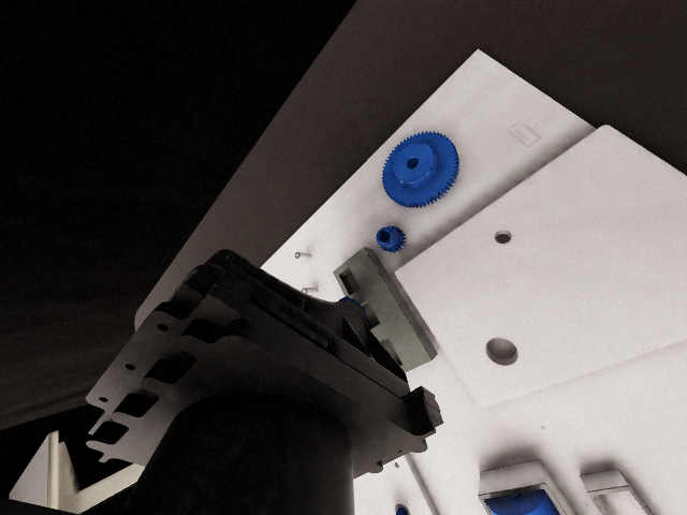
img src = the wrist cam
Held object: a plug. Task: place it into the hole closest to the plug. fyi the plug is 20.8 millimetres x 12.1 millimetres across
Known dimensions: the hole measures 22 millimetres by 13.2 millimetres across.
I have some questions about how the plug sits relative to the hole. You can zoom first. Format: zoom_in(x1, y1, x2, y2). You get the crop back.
zoom_in(310, 260, 420, 370)
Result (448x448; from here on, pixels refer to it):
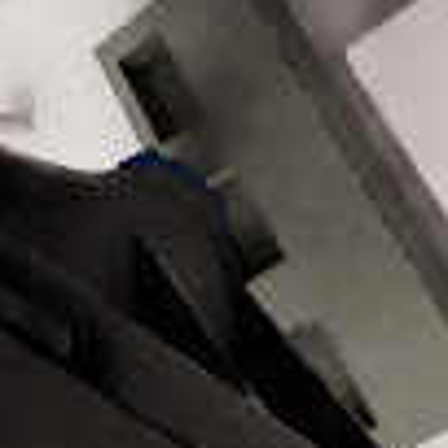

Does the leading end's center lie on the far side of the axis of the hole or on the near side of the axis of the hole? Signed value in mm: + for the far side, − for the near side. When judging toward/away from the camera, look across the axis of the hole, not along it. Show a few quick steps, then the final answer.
Leading end at x=189, y=192, hole at x=234, y=225
Gap along the axis ≈ 5.7 mm
Pushed straight in, it lands at x=203, y=189
Its miss has a component of 23.1 px to the far side
Scale that way ≈ 4.21 px/mm
Offset = 23.1 / 4.21 = 5.5 mm
So: 5.5

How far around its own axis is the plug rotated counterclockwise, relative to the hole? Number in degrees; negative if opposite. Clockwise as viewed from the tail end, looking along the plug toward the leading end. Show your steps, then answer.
Across its leading end, its midline runs from x=160, y=164 to x=219, y=220
Matched to the hole, that would run from x=167, y=158 to x=212, y=226
So it's rolled about 14° counterclockwise
So: 14
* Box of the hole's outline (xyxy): [185, 162, 286, 289]
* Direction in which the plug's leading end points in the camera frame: [0.39, -0.03, 0.92]
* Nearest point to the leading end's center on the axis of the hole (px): x=220, y=228
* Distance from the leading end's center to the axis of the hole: 10.0 mm
